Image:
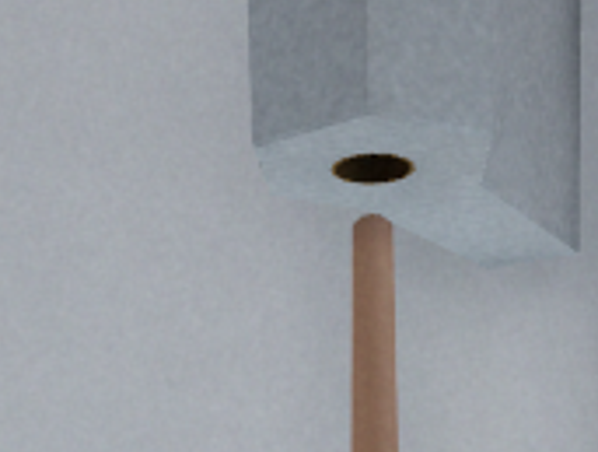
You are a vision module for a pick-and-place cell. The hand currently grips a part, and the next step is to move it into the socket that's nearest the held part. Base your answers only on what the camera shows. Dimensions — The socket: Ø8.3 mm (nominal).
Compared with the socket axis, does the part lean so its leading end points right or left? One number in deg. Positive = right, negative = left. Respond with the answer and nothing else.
0.3
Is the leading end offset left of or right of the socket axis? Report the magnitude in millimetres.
Left, 0.1 mm
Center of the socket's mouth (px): (373, 169)
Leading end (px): (372, 220)
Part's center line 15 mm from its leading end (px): (373, 357)
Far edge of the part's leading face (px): (372, 230)
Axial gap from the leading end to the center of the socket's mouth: 5.3 mm
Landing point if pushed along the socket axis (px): (371, 170)
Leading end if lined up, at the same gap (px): (373, 219)
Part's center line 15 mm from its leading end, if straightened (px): (374, 361)
